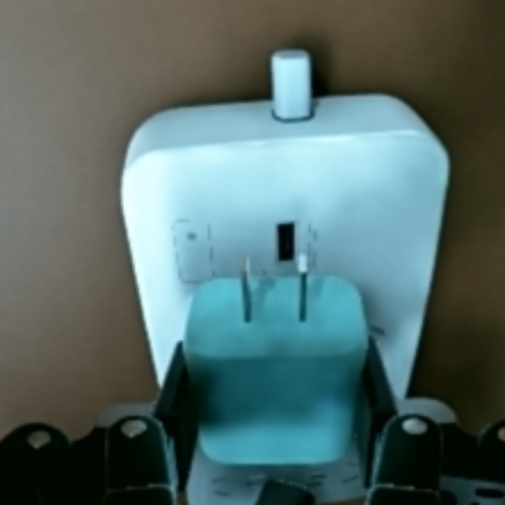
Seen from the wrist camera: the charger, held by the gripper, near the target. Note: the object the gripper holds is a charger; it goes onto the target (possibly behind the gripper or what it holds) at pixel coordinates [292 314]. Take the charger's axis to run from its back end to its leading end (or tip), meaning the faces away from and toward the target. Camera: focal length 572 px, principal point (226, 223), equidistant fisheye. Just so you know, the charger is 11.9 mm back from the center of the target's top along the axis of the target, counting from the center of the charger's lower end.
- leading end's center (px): (276, 335)
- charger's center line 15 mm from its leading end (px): (276, 375)
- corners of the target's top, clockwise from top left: (113, 160), (455, 133), (404, 409), (171, 435)
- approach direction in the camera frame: [-0.06, -0.54, 0.84]
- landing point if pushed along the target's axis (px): (270, 307)
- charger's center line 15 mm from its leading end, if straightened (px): (283, 374)

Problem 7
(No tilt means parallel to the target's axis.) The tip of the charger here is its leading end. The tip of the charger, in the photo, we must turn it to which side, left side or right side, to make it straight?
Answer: left

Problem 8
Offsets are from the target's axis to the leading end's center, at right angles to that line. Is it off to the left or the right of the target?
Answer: left

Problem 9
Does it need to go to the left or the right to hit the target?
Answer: right

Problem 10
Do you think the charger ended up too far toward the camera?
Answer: Yes

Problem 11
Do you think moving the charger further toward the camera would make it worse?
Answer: Yes
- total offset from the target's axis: 7.4 mm
